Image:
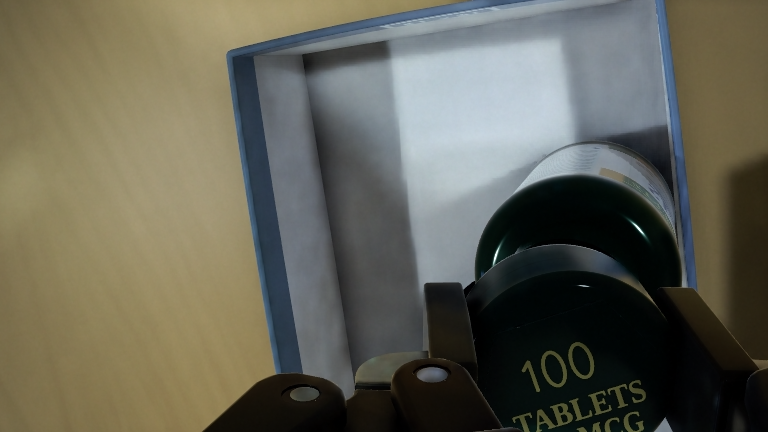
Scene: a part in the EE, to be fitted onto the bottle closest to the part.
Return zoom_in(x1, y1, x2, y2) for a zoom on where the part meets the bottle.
zoom_in(400, 152, 680, 432)
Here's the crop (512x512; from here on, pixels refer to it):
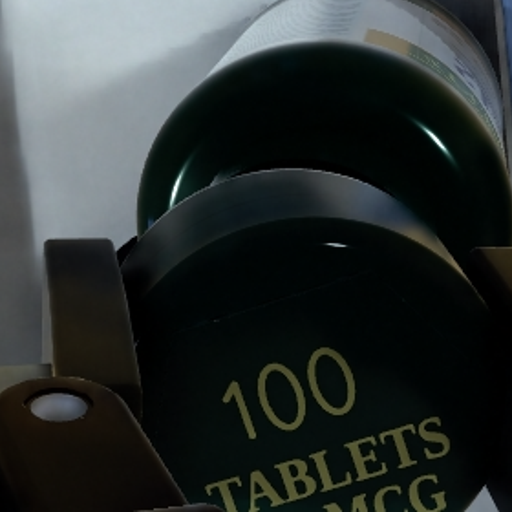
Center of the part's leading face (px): (282,338)
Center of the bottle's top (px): (301,283)
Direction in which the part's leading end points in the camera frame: [0.04, -0.29, 0.96]
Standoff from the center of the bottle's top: 20.0 mm
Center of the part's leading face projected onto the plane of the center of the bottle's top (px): (299,284)
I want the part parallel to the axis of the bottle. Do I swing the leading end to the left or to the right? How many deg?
Right, 15.3°
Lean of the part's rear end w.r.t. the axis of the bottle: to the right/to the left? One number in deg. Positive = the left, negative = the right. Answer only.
-15.3
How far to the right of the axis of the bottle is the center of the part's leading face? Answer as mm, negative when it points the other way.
-0.1
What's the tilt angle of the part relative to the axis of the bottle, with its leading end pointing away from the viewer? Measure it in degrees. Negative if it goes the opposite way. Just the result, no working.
-1.6
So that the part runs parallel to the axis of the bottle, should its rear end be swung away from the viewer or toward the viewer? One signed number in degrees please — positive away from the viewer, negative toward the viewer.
-1.6
